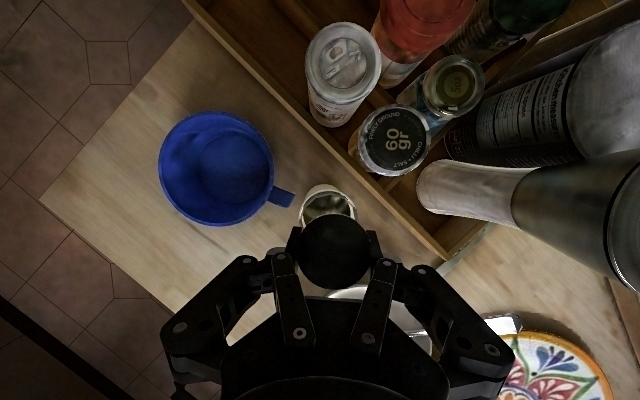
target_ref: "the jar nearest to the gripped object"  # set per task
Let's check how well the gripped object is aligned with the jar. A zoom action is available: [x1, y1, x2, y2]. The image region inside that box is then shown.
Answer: [220, 130, 420, 330]
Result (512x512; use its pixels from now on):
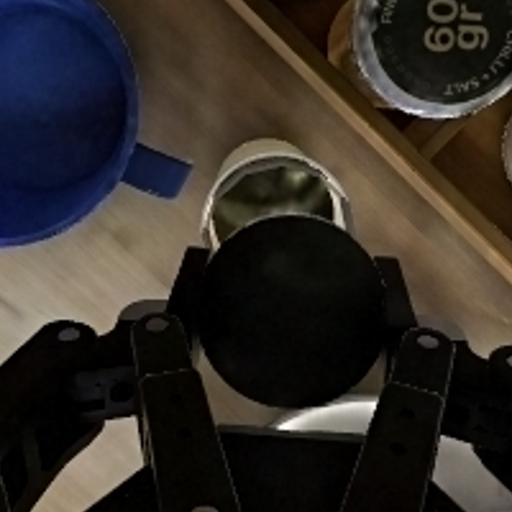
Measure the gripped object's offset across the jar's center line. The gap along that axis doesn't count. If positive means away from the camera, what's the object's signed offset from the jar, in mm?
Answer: +16.9 mm
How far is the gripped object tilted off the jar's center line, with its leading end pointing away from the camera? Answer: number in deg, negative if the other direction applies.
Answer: 8
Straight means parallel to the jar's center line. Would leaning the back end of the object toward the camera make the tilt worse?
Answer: Yes
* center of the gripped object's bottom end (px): [290, 301]
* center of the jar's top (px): [279, 238]
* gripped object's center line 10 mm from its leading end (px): [290, 309]
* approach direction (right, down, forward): [-0.02, -0.13, 0.99]
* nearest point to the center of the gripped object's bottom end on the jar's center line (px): [280, 244]
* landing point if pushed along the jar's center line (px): [288, 294]
